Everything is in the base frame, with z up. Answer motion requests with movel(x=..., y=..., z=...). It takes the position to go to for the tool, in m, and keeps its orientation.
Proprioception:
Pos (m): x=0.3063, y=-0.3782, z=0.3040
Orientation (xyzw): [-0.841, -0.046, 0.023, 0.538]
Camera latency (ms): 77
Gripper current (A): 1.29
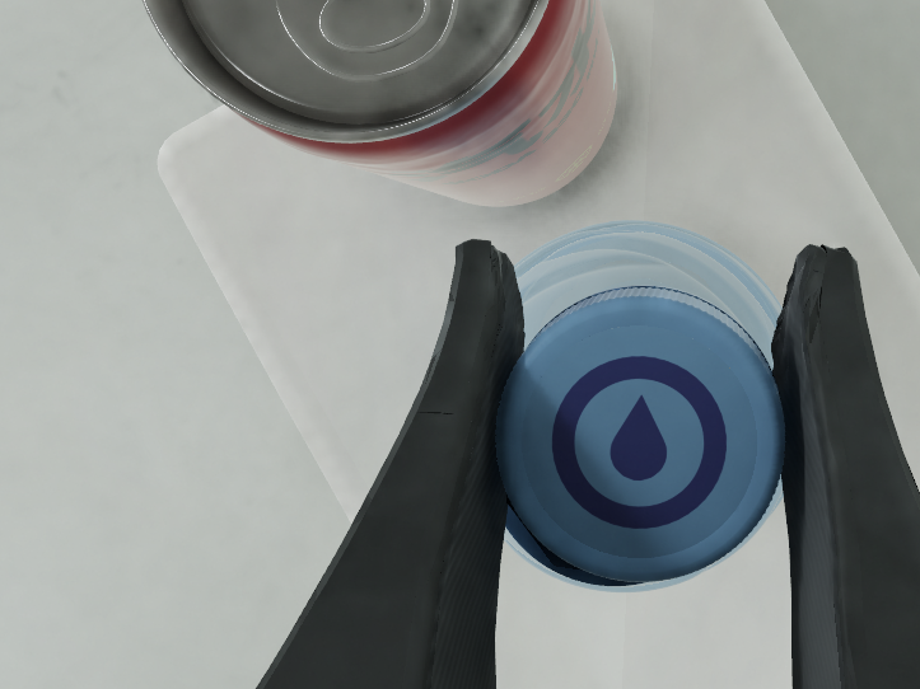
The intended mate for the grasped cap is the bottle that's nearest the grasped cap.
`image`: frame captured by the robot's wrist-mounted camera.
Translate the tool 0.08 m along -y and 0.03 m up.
movel(x=0.3063, y=-0.4582, z=0.3340)
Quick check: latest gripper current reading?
1.29 A
